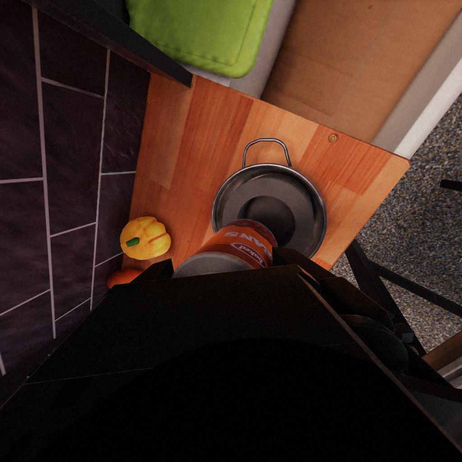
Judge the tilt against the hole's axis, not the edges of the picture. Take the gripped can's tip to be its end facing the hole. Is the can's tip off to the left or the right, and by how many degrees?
The left, 4.9°
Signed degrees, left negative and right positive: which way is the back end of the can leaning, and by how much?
+4.9°
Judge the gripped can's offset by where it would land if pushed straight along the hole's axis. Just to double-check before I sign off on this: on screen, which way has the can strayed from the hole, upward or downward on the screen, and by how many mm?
Downward, 11.4 mm
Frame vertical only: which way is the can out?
Toward the bottom
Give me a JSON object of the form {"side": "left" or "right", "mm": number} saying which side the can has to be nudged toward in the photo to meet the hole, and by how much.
{"side": "right", "mm": 8.0}
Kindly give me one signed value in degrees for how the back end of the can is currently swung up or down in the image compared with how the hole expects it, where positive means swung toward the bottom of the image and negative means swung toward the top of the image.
-3.6°
